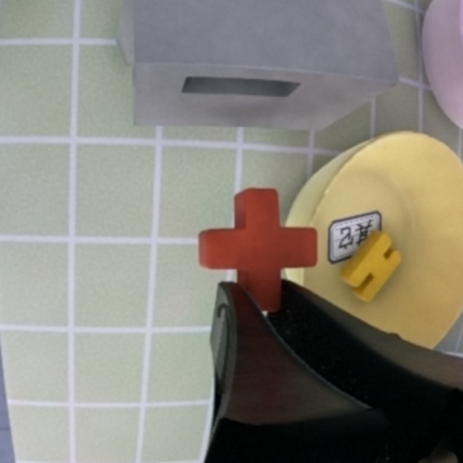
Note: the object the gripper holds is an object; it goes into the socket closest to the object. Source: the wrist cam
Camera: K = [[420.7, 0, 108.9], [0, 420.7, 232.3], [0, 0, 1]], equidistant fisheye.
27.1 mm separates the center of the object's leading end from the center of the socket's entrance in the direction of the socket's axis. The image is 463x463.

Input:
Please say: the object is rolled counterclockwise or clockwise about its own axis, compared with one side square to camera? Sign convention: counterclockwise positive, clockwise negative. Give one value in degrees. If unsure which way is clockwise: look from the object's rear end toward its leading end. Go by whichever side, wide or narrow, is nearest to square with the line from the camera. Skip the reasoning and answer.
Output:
-19

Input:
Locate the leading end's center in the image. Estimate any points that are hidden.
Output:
[254, 190]

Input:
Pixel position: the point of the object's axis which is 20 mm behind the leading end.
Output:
[257, 262]

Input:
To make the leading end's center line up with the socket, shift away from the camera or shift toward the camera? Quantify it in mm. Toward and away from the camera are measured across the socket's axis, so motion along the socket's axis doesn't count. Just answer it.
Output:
10 mm toward

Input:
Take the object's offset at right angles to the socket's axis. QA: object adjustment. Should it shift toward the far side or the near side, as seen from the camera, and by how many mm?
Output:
Near side, 10 mm

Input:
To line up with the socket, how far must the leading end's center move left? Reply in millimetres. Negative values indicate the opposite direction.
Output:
+2

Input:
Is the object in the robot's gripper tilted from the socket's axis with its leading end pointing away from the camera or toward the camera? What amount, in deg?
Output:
1 degree away

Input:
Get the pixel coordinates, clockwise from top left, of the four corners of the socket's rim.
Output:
[186, 76], [303, 82], [286, 97], [180, 93]

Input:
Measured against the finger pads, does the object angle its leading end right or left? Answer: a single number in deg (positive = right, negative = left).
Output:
-1

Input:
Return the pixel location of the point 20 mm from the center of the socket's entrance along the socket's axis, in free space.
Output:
[245, 159]

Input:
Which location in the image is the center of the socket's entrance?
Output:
[240, 86]

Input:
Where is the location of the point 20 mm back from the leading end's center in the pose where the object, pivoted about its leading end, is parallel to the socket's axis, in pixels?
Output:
[256, 262]

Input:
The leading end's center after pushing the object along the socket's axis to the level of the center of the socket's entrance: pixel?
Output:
[249, 97]

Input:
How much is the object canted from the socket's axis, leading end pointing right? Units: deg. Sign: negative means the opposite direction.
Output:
-1
